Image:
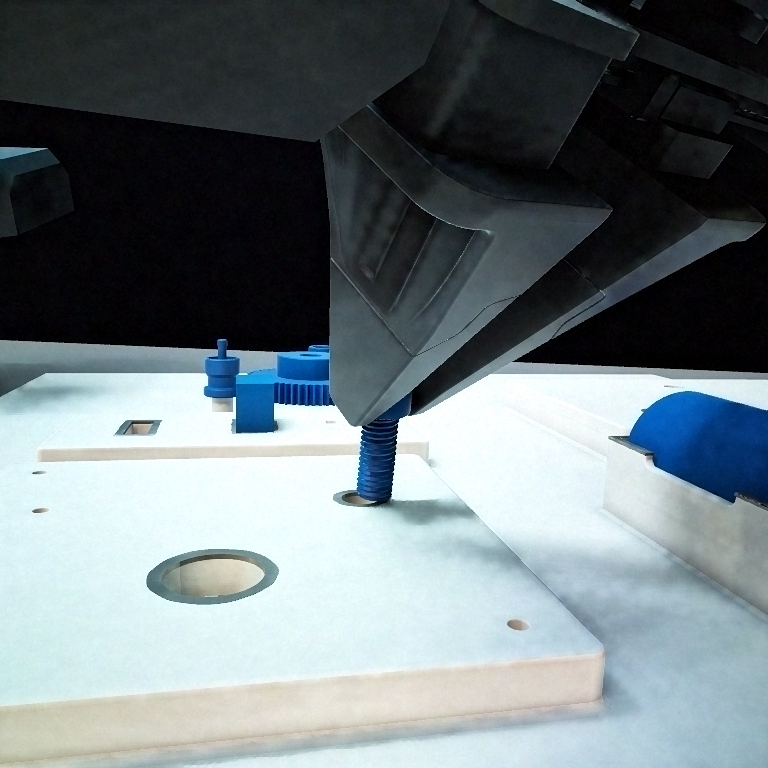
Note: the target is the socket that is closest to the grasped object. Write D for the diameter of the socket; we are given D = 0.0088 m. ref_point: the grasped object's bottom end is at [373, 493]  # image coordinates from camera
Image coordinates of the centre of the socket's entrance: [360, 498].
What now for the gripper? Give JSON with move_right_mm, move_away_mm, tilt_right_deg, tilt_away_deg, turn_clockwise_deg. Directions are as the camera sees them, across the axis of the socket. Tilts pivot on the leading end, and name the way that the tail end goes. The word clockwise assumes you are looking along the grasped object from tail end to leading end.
{"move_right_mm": -3.1, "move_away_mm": 2.3, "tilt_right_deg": -2, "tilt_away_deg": 7, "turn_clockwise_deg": 0}
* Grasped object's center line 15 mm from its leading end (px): [378, 432]
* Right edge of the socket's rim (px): [379, 498]
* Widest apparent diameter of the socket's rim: 38 px
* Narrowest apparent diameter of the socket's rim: 12 px
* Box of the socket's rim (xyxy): [341, 492, 379, 504]
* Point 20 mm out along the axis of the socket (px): [362, 413]
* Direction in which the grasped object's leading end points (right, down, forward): [-0.07, 0.96, 0.27]
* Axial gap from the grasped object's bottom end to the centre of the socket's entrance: 1.8 mm
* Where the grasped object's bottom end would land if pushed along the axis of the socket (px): [373, 501]
